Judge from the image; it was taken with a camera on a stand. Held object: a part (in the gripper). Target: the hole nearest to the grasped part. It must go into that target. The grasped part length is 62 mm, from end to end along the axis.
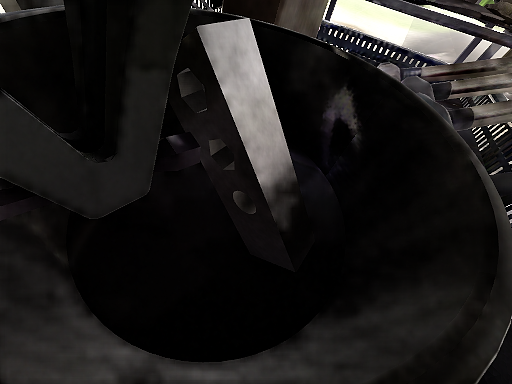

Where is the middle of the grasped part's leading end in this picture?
(190, 148)

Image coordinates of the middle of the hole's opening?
(221, 155)

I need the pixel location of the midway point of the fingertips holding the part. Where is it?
(112, 195)

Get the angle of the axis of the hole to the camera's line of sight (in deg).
56

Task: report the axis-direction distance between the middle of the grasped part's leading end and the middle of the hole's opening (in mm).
9.5

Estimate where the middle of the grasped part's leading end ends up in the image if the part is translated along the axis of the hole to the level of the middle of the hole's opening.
(209, 136)

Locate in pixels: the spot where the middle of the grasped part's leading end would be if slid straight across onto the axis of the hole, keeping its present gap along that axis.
(203, 167)

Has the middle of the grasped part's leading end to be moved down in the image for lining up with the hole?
yes

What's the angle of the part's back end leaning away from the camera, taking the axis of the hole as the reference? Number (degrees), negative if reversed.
-6

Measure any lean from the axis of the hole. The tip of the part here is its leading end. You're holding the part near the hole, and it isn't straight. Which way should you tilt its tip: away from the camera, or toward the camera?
toward

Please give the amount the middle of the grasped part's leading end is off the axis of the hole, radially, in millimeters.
8.0
